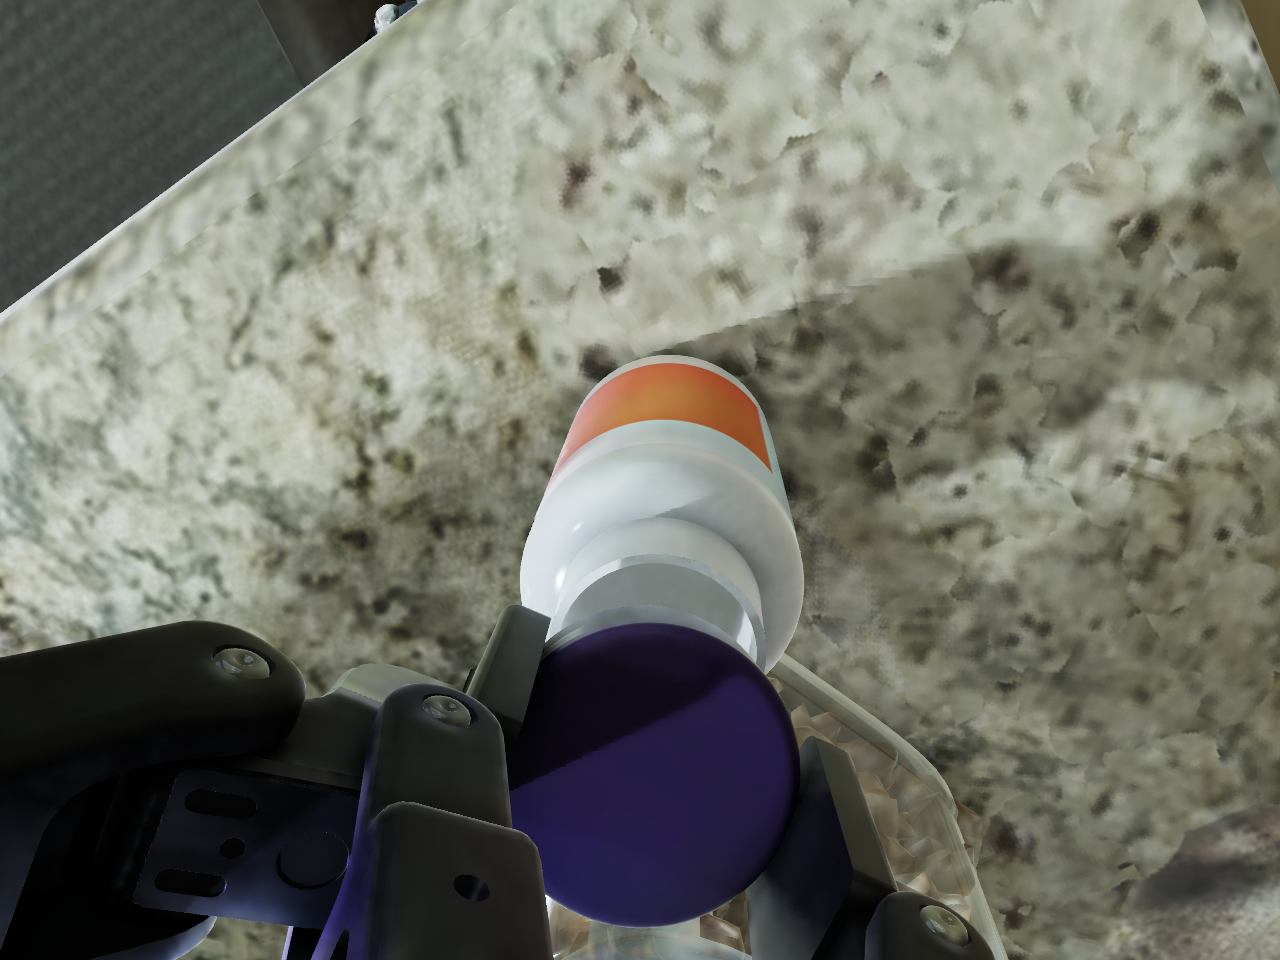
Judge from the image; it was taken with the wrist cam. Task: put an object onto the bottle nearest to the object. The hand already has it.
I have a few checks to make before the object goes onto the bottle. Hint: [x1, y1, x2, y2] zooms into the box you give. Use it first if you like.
[410, 470, 900, 960]
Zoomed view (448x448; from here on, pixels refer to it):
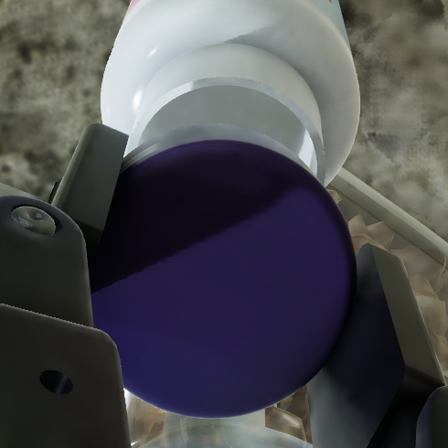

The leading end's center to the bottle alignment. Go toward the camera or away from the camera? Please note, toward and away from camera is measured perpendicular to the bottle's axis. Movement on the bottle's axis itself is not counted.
toward

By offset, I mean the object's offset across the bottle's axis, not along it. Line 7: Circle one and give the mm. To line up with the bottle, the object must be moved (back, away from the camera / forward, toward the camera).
Forward, toward the camera, 5 mm

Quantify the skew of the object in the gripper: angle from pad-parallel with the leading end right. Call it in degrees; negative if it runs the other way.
-3

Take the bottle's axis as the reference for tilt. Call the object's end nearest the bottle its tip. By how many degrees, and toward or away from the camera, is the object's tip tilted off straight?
16 degrees, away from the camera.

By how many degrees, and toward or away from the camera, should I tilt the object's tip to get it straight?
16 degrees, toward the camera.

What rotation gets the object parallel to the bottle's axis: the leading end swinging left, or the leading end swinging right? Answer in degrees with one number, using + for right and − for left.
+6

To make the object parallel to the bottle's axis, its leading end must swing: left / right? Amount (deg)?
right, 6°
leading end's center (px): (210, 250)
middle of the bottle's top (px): (225, 168)
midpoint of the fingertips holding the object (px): (219, 241)
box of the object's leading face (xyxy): [81, 123, 336, 375]
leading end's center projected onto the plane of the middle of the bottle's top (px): (215, 193)
